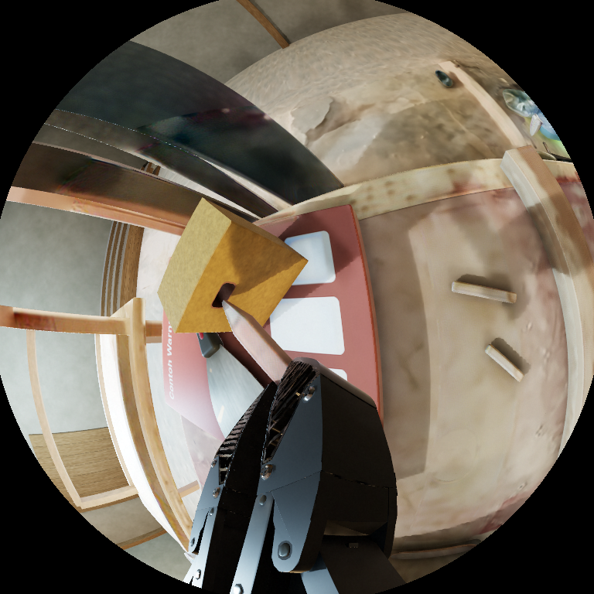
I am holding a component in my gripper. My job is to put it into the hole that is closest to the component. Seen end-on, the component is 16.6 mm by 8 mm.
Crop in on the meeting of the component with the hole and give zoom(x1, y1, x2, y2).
zoom(170, 270, 300, 400)
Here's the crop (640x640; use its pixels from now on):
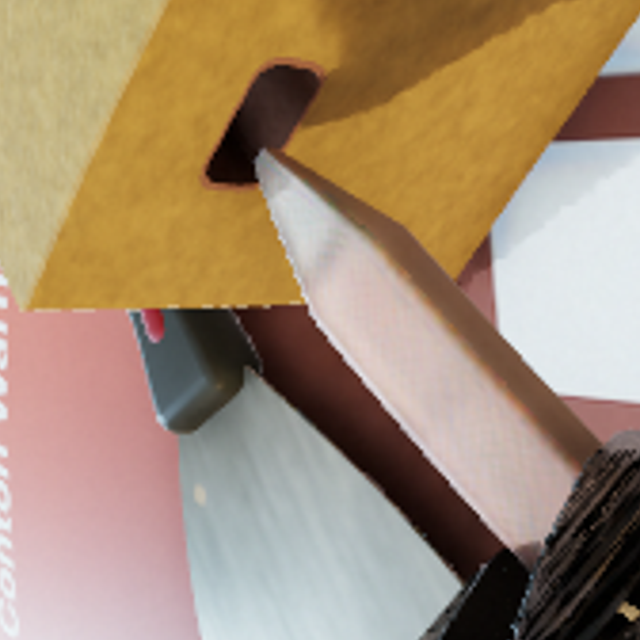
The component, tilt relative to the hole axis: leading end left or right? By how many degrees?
left, 1°
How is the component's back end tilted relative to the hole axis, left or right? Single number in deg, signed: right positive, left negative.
+1
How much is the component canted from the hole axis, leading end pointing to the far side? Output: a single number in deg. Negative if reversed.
-9
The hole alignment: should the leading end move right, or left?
right
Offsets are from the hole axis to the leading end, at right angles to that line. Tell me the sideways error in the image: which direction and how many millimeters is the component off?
Left, 2.2 mm
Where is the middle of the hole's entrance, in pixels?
(262, 127)
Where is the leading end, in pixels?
(261, 153)
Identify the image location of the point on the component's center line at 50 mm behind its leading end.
(509, 446)
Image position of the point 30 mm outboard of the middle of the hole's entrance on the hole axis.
(384, 283)
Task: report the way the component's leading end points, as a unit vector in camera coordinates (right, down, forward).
[-0.68, -0.67, 0.29]
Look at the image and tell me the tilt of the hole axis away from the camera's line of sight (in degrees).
50°
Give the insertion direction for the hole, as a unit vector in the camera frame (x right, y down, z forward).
[-0.66, -0.61, 0.44]
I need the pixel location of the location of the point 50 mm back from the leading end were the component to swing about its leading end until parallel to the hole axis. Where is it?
(490, 439)
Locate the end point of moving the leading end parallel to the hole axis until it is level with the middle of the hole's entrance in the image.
(251, 140)
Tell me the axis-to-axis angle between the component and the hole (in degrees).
10°
